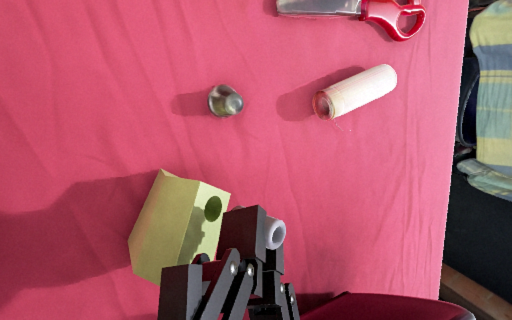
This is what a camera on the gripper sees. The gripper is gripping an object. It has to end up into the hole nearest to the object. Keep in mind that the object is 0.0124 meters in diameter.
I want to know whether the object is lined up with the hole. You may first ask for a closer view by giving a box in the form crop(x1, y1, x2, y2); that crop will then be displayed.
crop(150, 170, 280, 300)
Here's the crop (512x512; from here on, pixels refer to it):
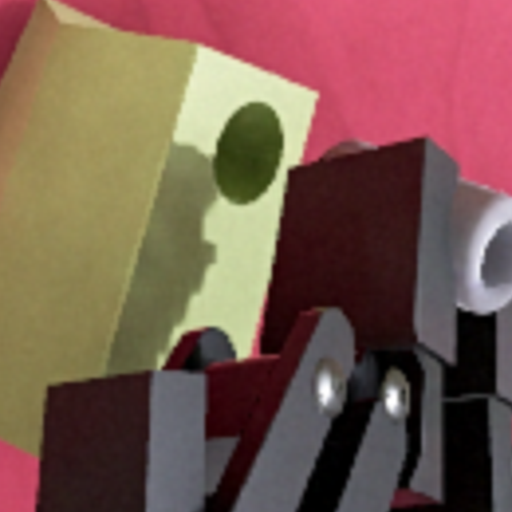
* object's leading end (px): (338, 188)
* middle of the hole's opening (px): (250, 153)
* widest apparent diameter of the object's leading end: 105 px
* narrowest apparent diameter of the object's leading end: 70 px
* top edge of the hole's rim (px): (262, 101)
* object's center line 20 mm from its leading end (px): (467, 242)
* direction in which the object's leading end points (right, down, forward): [-0.73, -0.14, 0.67]
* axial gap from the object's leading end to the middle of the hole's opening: 16.5 mm
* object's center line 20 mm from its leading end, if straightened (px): (486, 221)
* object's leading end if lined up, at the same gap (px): (353, 175)
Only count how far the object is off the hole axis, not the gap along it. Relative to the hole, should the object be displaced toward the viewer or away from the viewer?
Away from the viewer
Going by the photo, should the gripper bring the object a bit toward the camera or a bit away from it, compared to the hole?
A bit away from the camera, 2.4 mm.
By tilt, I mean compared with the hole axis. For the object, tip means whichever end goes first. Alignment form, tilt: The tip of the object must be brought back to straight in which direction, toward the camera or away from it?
The tip must be brought back 8° toward the camera.
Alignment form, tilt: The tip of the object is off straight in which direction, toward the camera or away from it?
The tip is off straight by 8° away from the camera.
